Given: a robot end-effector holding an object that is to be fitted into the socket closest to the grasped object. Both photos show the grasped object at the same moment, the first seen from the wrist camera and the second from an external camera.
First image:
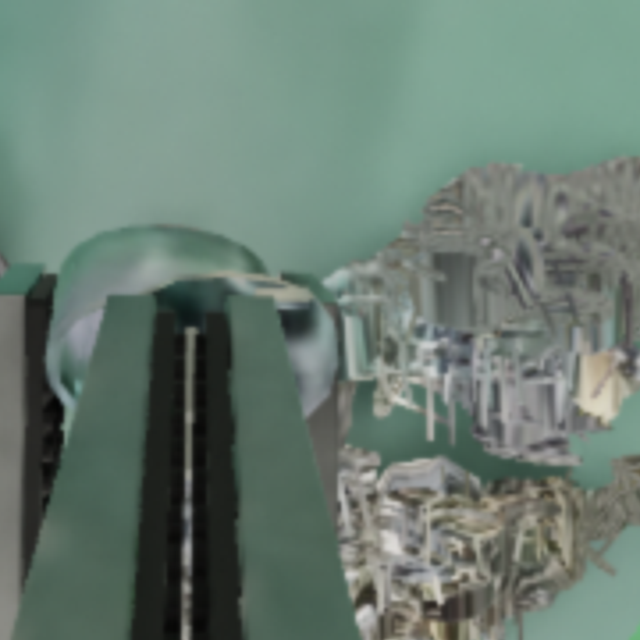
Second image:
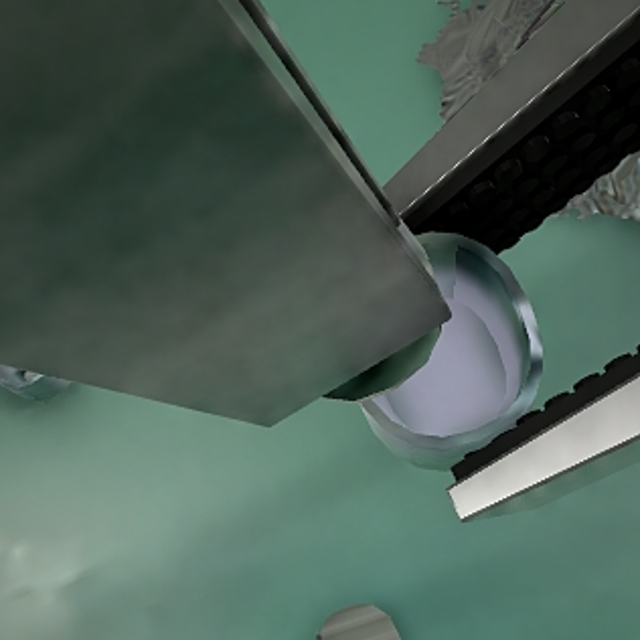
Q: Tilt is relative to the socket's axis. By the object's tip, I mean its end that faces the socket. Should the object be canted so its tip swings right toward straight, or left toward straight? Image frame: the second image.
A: Left
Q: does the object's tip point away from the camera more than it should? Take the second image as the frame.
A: yes
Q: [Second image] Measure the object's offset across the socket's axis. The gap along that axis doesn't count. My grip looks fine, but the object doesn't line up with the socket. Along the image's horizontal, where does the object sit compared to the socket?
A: To the left of it.
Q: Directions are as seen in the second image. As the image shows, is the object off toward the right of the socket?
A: No
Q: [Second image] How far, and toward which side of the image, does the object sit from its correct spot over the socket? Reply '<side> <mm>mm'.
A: left 9mm
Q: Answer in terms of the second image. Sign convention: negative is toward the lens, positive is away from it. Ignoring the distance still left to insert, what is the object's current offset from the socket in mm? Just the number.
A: 5
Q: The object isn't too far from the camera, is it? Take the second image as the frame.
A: Yes, it is.
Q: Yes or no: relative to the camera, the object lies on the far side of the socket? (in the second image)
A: Yes
